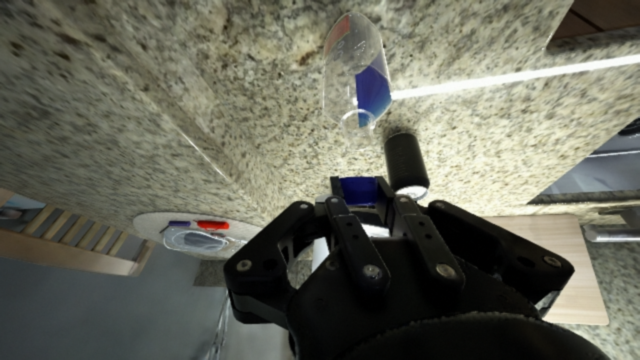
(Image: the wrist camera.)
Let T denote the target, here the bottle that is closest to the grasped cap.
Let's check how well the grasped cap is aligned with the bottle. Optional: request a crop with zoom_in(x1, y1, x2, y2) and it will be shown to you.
zoom_in(290, 120, 410, 240)
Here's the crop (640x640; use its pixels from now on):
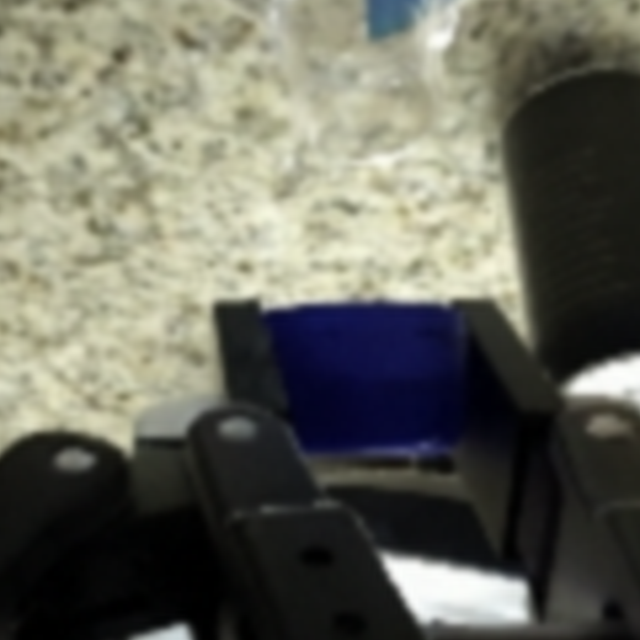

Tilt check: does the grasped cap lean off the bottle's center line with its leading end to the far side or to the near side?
Near side

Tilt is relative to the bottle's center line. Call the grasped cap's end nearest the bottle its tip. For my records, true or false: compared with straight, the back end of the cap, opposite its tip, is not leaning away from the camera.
False

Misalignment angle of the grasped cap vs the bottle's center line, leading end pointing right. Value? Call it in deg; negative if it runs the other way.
2

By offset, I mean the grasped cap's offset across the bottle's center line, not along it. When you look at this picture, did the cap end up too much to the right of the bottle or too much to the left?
left

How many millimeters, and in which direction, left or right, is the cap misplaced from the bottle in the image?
3.4 mm, left

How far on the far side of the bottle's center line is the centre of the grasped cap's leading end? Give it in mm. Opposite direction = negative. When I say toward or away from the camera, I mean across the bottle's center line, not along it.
1.6

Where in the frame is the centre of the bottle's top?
(366, 113)

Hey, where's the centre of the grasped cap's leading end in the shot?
(357, 315)

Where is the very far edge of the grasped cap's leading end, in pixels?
(360, 326)

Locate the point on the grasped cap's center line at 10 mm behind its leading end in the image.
(358, 384)

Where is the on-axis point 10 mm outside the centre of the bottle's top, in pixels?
(370, 160)

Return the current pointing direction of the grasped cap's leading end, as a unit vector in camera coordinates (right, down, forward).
[0.00, -0.99, 0.12]

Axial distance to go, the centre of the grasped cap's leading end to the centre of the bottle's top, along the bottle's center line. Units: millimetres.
37.6 mm

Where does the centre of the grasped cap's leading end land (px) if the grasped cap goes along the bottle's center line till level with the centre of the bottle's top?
(346, 122)

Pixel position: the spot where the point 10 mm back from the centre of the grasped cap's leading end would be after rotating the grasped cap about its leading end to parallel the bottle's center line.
(360, 374)

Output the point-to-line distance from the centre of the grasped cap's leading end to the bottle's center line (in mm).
3.7
